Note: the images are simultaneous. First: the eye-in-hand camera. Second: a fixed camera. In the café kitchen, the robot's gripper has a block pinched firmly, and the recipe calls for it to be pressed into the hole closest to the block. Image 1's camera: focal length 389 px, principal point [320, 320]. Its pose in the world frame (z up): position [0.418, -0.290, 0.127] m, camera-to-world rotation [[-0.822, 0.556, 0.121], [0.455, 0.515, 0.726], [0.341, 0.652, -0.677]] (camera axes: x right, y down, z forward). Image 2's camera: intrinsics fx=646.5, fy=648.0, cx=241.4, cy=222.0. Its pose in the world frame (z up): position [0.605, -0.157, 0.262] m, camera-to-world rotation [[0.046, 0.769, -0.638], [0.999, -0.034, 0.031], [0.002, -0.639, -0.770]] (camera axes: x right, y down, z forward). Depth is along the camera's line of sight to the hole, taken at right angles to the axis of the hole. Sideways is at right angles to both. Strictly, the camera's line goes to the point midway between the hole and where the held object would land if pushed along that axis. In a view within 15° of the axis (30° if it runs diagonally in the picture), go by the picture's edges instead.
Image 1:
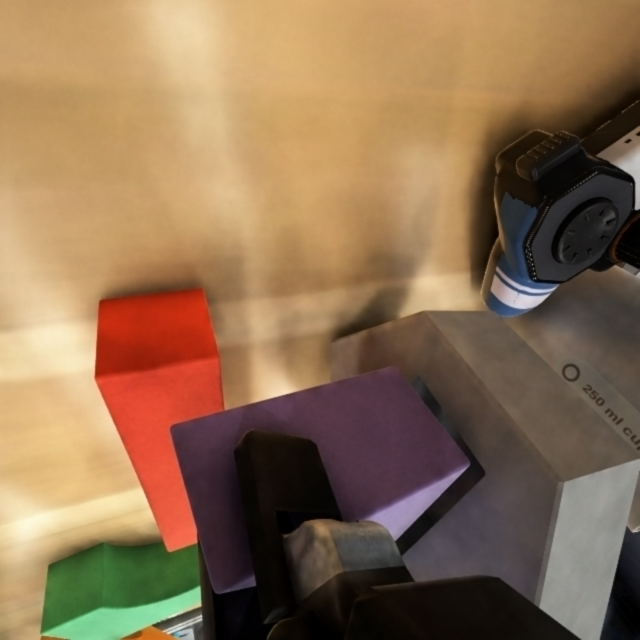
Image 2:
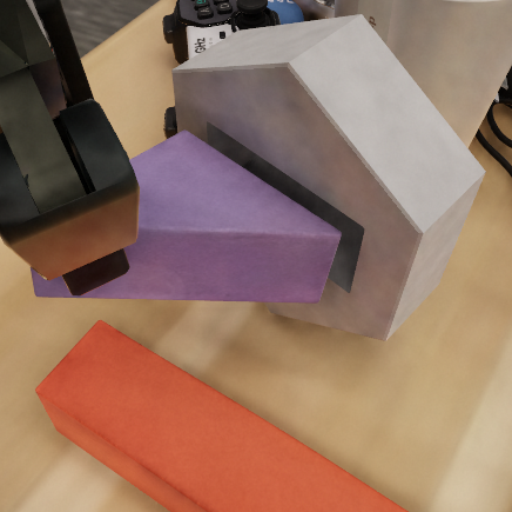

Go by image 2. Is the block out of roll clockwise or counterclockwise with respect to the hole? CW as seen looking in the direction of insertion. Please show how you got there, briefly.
Across its leading end, its midline runs from [182, 165] to [331, 268]
Matched to the hole, that would run from [182, 167] to [332, 266]
So it's rolled about 2° clockwise
So: Clockwise
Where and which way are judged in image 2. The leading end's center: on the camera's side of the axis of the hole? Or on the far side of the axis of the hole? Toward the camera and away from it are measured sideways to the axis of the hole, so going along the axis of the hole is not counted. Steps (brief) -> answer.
Image 2: leading end at [252, 213], hole at [277, 206]
Image 1: leading end at [388, 467], hole at [401, 478]
Let g be the gap along the axis, d the offset away from image 2's camera, and s the offset downward in image 2
s ≈ -3.8 mm
In image 2 it looks 9.1 mm out along the axis: 0.86 g + 0.51 d = 9.1
In image 1 it looks -4.5 mm across the axis (down is positive): -0.99 d - 0.13 s = -4.5
Solving: g = 7.6 mm, d = 5.0 mm
So: Far side
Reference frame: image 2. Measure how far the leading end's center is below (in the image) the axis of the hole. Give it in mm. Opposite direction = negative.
-3.8
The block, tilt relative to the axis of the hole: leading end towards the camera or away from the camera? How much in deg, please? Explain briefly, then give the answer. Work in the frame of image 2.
Leading end at [252, 213]
50 mm back along its center line: [157, 285]
If it were straight, that would be at [153, 293]
The difference has a component of 6.9 px towards the camera
At about 0.91 px/mm, that's 6.9 / 0.91 = 7.6 mm
Its back end leans asin(7.6 / 50) = 9° that way, so its leading end points away from the camera
So: 9° away
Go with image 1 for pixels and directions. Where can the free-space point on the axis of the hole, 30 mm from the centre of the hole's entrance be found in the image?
[333, 494]
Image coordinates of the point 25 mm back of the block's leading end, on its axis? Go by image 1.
[332, 492]
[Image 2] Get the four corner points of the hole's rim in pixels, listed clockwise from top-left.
[206, 120], [365, 227], [349, 294], [210, 190]
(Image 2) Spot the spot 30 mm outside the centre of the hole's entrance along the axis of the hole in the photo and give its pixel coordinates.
[221, 251]
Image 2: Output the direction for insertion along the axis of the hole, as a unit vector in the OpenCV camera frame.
[0.70, -0.55, 0.46]
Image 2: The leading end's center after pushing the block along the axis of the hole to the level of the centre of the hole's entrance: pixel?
[266, 203]
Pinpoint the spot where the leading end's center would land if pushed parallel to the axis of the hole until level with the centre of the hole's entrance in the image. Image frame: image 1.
[404, 464]
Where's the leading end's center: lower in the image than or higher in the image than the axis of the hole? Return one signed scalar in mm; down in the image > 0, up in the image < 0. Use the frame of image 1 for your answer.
-4.6
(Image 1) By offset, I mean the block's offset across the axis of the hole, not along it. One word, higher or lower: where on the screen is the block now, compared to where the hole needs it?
higher
